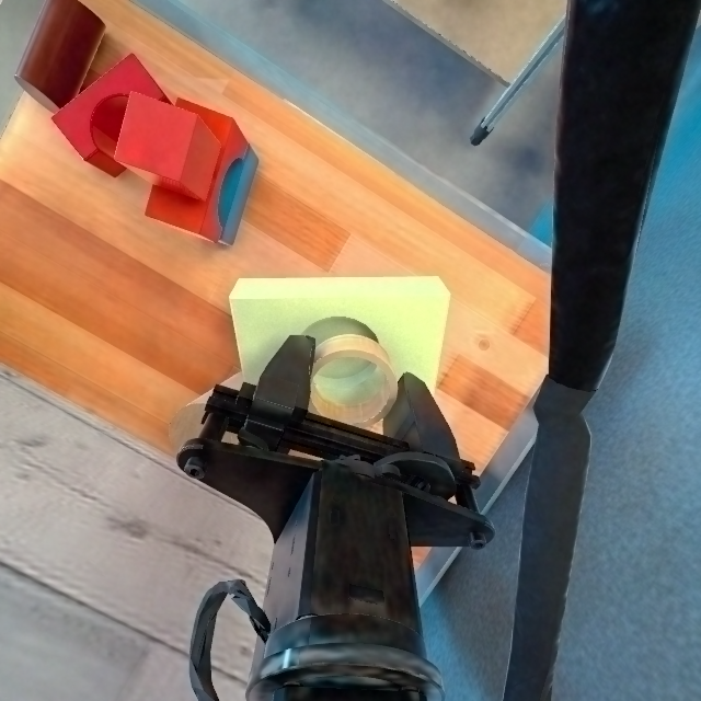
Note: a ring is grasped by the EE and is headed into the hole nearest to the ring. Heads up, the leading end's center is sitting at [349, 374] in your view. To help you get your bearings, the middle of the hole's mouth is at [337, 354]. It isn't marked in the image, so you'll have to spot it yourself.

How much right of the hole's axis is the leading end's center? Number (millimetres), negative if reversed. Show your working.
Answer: Leading end at [349, 374], hole at [337, 354]
Gap along the axis ≈ 13.3 mm
Pushed straight in, it lands at [347, 358]
Its miss has a component of 9.6 px right
Scale that way ≈ 2.04 px/mm
Offset = 9.6 / 2.04 = 4.7 mm
So: +4.7

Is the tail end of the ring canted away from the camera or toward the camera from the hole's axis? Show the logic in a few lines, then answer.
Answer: Leading end at [349, 374]
10 mm back along its center line: [349, 386]
If it were straight, that would be at [350, 387]
The difference has a component of 1.8 px toward the camera
At about 1.81 px/mm, that's 1.8 / 1.81 = 1.0 mm
Its tail end leans asin(1.0 / 10) = 6° that way, so its leading end points away from the camera
So: toward

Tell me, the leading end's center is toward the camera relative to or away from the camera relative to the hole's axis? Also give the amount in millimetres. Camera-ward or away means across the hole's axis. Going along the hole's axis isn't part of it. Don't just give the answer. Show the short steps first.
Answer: Leading end at [349, 374], hole at [337, 354]
Gap along the axis ≈ 13.3 mm
Pushed straight in, it lands at [347, 358]
Its miss has a component of 4.4 px away from the camera
Scale that way ≈ 1.71 px/mm
Offset = 4.4 / 1.71 = 2.6 mm
So: 2.6 mm away

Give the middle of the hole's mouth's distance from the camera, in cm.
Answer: 17.9 cm

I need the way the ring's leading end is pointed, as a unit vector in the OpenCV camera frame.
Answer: [-0.03, -0.44, 0.90]
